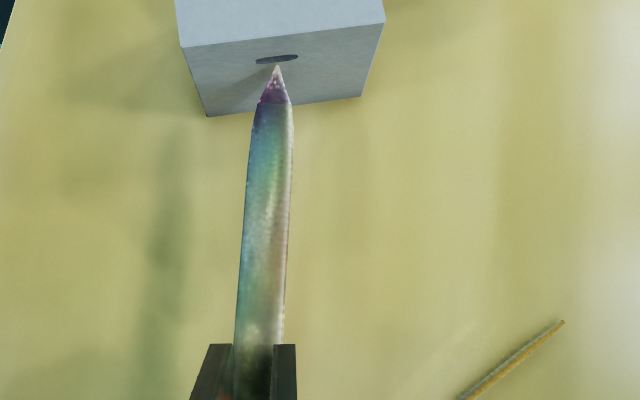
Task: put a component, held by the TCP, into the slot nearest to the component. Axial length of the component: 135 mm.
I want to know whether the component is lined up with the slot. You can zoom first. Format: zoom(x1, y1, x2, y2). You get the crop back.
zoom(180, 20, 350, 190)
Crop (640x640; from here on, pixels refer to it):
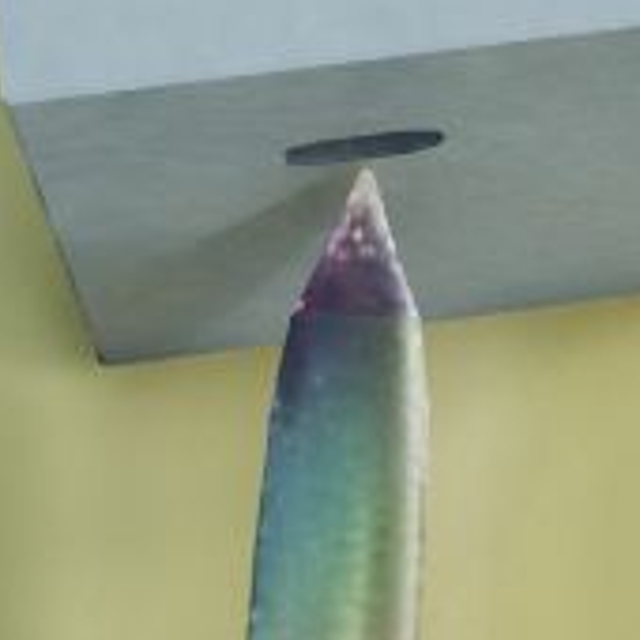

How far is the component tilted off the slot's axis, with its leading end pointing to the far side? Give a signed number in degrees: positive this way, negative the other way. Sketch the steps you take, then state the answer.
If it were straight, the component would be seen about 62° from end-on
It's seen about 62° from end-on
Its rear end leans 62 - 62 = 0°
Answer: 0

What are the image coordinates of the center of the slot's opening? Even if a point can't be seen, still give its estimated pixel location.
[362, 148]

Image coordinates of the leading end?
[366, 169]

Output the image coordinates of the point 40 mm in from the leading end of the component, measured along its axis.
[335, 580]

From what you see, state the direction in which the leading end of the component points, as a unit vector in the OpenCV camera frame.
[0.05, -0.97, 0.24]

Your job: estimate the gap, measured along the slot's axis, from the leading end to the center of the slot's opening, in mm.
1.7 mm

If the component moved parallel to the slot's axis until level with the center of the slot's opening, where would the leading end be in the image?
[364, 153]

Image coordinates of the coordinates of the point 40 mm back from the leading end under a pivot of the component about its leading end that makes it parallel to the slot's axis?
[436, 576]
